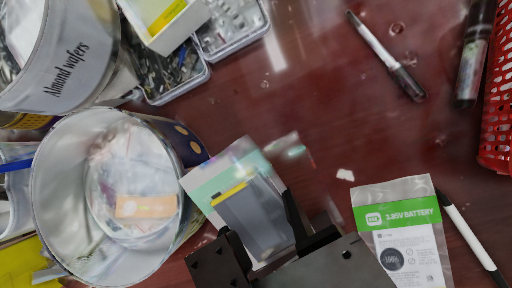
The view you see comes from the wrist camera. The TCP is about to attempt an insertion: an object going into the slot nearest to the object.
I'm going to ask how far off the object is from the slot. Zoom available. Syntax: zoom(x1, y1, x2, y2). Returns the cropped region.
zoom(170, 108, 350, 288)
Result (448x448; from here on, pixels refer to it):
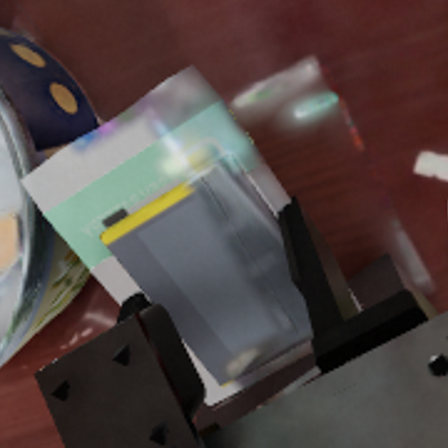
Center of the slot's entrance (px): (283, 393)
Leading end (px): (289, 365)
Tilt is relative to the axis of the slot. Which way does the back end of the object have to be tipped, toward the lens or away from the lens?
Away from the lens
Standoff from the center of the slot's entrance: 6.3 mm
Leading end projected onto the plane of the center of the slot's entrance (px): (298, 378)
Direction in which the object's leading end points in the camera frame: [0.57, 0.80, 0.19]
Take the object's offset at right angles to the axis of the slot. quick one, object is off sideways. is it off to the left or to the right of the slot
to the right
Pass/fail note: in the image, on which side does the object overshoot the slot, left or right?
Right
